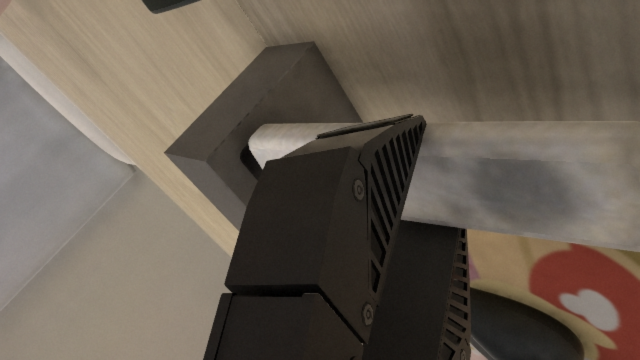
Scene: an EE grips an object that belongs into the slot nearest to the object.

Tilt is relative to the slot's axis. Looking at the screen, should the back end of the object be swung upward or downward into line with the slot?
downward
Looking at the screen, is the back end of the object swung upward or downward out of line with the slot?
upward
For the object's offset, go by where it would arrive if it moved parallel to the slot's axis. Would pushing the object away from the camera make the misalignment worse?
No
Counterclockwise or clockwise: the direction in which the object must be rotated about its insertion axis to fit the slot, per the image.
counterclockwise
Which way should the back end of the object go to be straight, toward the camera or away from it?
Toward the camera, by 6°.
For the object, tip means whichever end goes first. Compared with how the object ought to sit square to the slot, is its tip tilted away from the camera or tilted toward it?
Toward it
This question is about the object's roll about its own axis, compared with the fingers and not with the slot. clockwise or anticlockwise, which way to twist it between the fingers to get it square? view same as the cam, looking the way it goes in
anticlockwise
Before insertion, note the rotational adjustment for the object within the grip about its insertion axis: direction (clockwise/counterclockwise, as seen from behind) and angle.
Counterclockwise, 5°
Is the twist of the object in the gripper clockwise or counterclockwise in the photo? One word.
clockwise
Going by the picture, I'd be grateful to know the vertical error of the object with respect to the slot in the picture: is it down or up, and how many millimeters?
Up, 4.7 mm
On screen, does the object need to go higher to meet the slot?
No
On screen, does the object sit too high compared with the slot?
Yes
